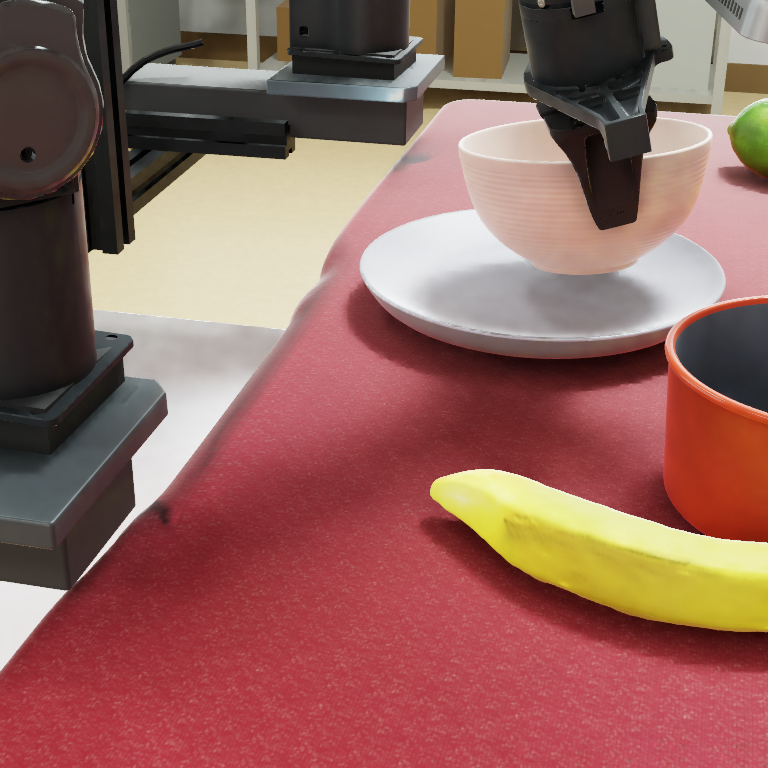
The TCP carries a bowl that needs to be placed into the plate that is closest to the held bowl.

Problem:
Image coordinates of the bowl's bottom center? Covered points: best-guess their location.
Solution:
[584, 261]

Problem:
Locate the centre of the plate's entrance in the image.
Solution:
[540, 264]

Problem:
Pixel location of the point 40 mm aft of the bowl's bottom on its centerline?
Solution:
[582, 195]

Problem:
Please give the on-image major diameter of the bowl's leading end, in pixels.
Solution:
108 px

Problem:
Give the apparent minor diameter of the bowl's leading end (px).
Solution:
28 px

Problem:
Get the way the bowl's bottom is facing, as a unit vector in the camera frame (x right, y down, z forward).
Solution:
[0.08, 0.94, 0.34]

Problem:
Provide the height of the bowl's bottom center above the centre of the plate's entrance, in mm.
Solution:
4 mm

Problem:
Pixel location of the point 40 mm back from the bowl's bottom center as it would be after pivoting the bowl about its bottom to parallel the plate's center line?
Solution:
[589, 197]

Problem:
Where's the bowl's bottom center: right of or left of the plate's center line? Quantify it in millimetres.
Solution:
Right, 26 mm

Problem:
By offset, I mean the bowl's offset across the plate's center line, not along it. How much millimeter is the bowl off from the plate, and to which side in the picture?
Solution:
26 mm to the right

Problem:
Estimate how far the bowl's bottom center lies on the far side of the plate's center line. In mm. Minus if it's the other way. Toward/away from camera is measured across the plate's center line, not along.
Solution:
0

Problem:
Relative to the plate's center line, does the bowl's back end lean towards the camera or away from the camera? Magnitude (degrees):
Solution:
Away, 6°

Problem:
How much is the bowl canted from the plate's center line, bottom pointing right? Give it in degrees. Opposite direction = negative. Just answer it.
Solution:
6

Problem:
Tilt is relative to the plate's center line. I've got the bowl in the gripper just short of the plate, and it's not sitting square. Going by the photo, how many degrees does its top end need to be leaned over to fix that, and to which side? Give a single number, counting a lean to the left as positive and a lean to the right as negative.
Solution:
-6°
